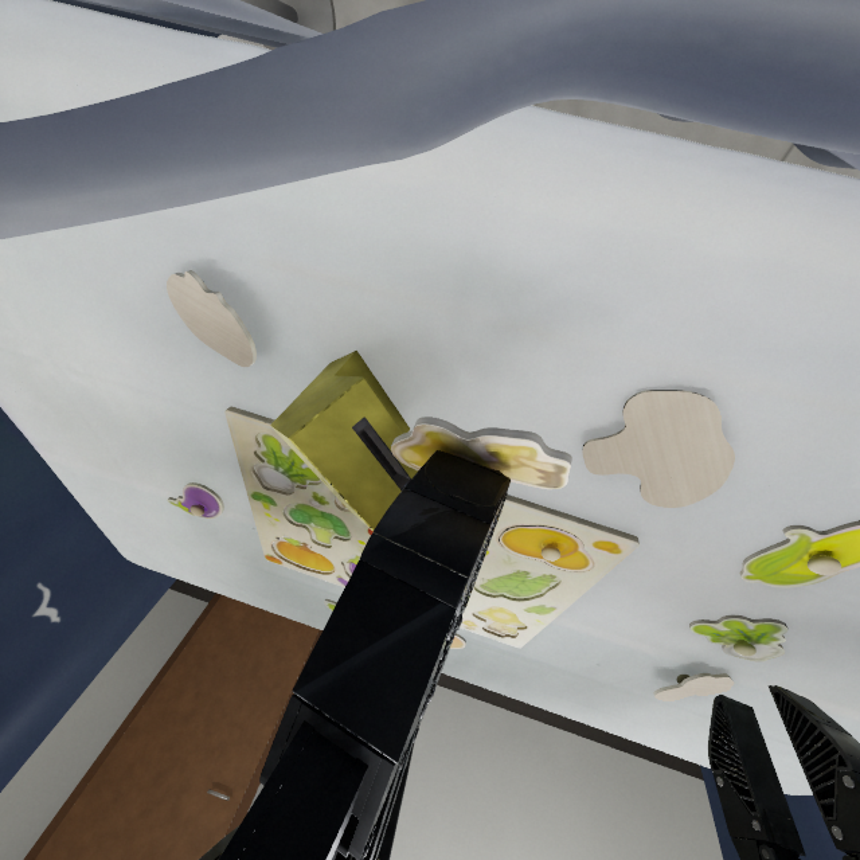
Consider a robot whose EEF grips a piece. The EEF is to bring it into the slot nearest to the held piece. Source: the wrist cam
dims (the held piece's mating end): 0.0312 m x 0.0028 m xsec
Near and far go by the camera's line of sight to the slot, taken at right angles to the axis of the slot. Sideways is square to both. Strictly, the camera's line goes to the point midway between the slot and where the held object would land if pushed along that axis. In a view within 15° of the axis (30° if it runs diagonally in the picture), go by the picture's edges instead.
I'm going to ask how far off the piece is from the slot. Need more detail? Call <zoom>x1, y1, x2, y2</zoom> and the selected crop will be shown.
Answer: <zoom>250, 370, 580, 700</zoom>
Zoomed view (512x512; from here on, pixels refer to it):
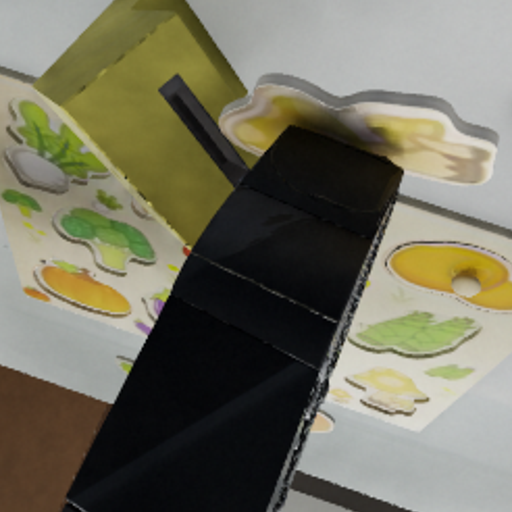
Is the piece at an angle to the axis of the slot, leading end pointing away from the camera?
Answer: No
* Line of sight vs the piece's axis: 45°
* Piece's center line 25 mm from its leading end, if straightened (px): (288, 161)
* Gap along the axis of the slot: 13.5 mm
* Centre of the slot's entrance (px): (210, 136)
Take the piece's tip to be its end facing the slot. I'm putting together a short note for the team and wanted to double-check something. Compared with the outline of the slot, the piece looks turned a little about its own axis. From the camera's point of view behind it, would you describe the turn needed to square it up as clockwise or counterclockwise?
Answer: Clockwise
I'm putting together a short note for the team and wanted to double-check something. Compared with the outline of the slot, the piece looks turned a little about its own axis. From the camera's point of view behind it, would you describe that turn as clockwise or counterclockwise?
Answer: Counterclockwise
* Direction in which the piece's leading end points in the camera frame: [-0.76, 0.05, 0.65]
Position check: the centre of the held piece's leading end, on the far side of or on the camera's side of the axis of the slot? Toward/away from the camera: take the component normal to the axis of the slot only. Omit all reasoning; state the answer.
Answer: Camera's side
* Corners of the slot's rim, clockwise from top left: (167, 98), (183, 83), (248, 170), (234, 184)
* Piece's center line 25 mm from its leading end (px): (309, 137)
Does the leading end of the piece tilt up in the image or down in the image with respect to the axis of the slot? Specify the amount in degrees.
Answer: 16° down
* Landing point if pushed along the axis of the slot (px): (210, 128)
